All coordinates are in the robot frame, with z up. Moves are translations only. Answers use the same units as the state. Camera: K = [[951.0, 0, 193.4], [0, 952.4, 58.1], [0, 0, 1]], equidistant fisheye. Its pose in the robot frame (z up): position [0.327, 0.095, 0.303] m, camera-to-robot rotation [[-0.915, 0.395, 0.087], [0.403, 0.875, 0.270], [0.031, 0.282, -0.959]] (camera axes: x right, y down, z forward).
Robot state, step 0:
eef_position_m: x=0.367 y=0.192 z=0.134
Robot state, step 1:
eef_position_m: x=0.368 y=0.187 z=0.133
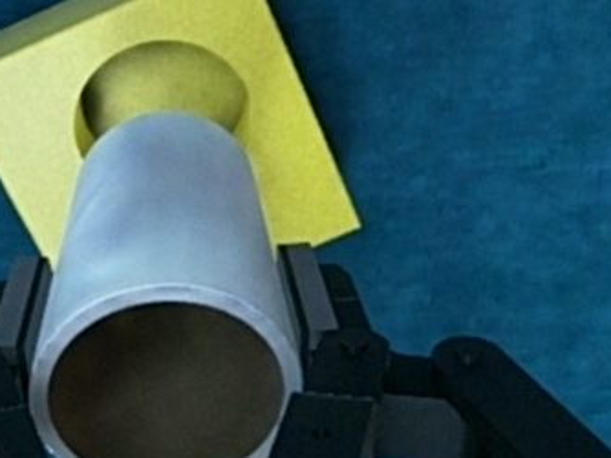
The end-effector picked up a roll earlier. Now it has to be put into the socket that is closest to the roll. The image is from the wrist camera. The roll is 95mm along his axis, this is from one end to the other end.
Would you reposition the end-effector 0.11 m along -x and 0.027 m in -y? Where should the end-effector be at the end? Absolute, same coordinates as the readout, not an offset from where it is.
x=0.258 y=0.160 z=0.133
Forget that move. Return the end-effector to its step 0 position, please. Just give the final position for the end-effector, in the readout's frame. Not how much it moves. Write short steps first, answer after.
Now at x=0.368 y=0.187 z=0.133
Move by x=-0.001 y=0.005 z=0.001
x: 0.368 - 0.001 = 0.367
y: 0.187 + 0.005 = 0.192
z: 0.133 + 0.001 = 0.134
Answer: x=0.367 y=0.192 z=0.134
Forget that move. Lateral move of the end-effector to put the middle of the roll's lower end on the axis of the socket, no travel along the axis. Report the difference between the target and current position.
x=-0.003 y=-0.008 z=0.000
